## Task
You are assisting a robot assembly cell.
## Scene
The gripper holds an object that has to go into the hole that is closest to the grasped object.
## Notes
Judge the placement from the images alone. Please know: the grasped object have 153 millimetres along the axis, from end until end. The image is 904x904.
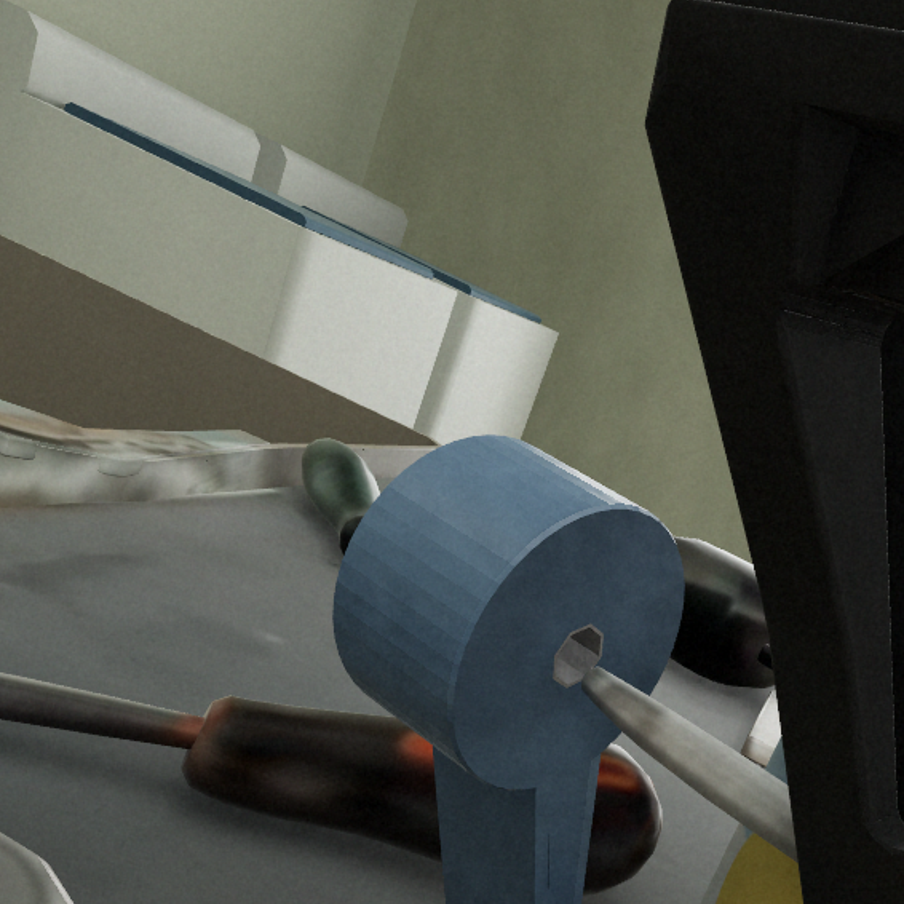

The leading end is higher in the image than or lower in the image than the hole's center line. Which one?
lower

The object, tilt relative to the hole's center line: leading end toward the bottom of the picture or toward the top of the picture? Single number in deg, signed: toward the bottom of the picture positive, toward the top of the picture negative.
-3

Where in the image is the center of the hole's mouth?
(578,656)

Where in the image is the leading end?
(589,678)

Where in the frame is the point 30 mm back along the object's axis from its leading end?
(770,813)

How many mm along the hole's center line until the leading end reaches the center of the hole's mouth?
3.6 mm

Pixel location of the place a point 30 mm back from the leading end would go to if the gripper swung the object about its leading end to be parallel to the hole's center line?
(779,804)

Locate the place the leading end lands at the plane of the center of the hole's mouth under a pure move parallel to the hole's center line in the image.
(569,664)

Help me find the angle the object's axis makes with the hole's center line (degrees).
3°
